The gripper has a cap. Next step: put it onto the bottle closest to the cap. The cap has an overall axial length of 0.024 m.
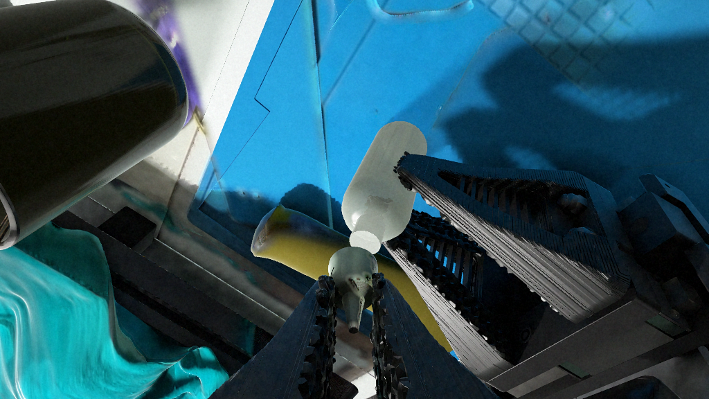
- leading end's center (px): [353, 266]
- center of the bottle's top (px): [364, 243]
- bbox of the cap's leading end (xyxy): [328, 246, 377, 285]
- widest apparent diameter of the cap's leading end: 49 px
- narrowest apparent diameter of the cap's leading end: 39 px
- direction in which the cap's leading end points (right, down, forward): [0.00, -0.48, 0.88]
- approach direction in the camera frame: [0.27, -0.57, 0.78]
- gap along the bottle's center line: 14.1 mm
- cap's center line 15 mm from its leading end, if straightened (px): [337, 306]
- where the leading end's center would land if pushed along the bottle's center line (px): [364, 236]
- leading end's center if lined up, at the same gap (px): [353, 273]
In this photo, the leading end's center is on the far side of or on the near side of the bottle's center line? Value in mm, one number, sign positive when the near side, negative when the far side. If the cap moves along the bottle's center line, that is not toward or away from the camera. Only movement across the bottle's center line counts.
3.1
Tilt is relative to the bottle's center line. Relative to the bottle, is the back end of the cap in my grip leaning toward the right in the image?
Yes
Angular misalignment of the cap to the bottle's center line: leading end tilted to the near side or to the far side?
far side
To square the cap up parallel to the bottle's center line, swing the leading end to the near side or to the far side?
near side
